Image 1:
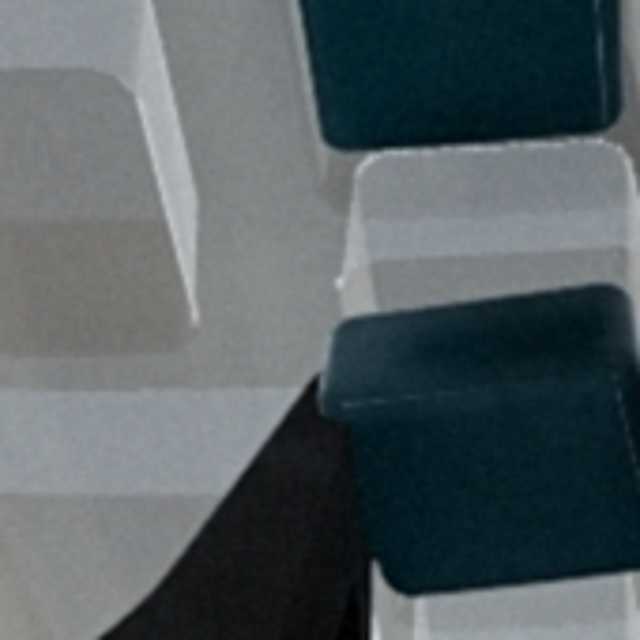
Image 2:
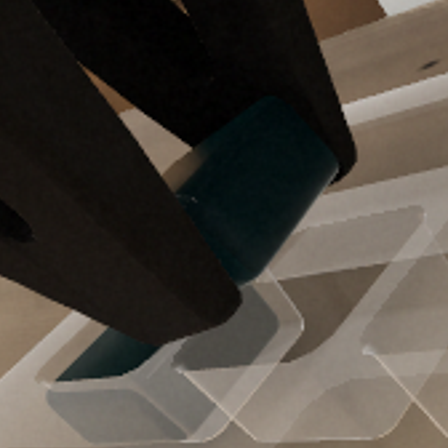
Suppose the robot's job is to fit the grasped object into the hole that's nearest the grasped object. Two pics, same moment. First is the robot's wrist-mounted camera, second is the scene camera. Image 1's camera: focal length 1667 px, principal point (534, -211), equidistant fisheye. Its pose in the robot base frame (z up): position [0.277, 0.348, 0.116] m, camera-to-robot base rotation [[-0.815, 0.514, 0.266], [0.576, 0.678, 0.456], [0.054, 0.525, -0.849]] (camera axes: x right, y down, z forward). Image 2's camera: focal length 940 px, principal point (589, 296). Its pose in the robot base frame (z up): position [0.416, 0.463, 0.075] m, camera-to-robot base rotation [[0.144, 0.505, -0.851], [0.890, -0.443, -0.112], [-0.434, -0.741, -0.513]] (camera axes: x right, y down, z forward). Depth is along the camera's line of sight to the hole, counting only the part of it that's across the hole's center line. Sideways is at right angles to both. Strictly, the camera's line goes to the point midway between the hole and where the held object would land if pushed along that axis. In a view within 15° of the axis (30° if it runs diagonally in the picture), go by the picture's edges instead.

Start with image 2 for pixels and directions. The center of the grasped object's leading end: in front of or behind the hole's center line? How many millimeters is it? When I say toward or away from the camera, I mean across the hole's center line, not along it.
Behind, 2.3 mm

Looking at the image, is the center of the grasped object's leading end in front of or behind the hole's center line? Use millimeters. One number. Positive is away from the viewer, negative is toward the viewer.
+2.3

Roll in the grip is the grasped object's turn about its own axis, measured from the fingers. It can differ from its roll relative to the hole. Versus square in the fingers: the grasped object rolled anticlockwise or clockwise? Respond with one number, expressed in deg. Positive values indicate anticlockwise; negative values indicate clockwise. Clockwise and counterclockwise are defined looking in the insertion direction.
+11

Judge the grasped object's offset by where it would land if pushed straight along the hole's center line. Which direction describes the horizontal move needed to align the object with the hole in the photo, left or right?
Right

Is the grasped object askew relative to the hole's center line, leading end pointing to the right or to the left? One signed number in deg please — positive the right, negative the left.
+8

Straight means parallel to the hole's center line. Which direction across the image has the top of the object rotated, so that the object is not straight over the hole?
Left

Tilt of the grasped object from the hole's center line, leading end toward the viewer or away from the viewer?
Toward

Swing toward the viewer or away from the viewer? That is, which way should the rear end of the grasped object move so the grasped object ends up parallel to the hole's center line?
Toward

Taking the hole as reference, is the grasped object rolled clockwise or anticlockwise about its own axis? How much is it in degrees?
Anticlockwise, 9°

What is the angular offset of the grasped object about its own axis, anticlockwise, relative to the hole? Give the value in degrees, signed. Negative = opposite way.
+9
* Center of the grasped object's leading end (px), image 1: (505, 396)
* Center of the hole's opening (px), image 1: (504, 363)
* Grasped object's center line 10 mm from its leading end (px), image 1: (503, 500)
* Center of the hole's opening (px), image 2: (298, 286)
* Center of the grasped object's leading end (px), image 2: (250, 250)
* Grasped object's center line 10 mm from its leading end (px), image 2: (172, 177)
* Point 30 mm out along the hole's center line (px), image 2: (88, 21)
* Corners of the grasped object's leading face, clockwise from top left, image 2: (242, 225), (356, 154), (262, 283), (140, 351)
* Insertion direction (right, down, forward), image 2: [0.43, 0.74, 0.51]
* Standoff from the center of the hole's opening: 5.1 mm
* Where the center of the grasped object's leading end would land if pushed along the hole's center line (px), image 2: (281, 289)
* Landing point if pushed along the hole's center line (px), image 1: (502, 339)
